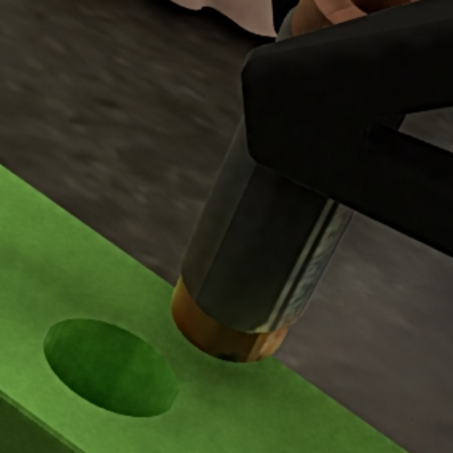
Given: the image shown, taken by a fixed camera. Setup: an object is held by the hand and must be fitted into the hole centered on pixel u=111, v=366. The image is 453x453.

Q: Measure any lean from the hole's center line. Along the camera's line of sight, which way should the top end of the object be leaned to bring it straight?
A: Away from the camera
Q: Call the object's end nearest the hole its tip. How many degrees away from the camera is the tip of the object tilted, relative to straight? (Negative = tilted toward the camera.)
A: 15°
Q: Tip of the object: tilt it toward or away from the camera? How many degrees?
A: Toward, 15°
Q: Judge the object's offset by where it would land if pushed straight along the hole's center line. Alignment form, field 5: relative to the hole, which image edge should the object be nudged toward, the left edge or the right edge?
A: Left edge
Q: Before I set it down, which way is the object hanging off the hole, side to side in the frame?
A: Right
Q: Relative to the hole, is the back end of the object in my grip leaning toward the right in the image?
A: No
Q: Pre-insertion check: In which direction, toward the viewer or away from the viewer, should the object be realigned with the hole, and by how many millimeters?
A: Toward the viewer, 15.3 mm
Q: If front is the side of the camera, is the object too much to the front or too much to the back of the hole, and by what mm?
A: Too much to the back, 15.3 mm.
